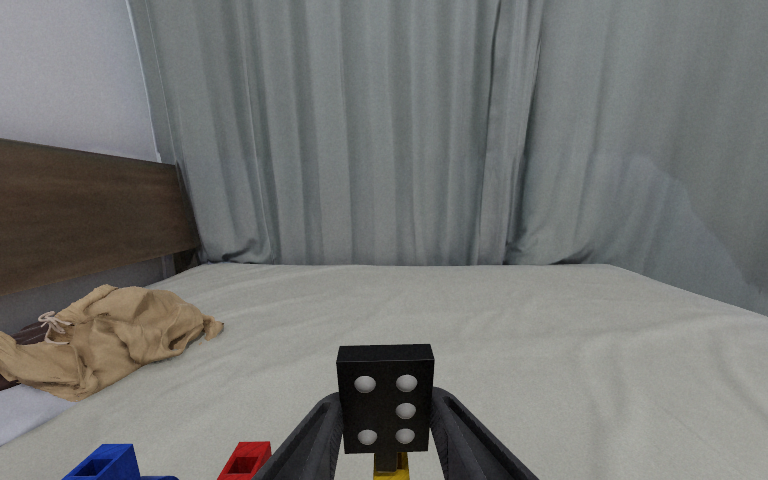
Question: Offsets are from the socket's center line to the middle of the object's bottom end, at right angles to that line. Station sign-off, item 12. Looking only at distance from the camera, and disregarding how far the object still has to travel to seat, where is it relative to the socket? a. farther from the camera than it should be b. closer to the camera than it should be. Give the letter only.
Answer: b
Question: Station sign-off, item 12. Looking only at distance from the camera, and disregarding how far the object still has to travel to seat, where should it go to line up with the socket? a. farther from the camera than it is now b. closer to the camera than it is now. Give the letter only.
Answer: a
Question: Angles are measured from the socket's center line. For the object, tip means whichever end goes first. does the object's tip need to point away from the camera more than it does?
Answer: no
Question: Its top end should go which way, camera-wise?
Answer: Away from the camera.
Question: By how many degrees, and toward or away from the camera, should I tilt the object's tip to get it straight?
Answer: 9 degrees, toward the camera.
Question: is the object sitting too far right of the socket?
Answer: no
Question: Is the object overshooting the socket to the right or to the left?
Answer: left
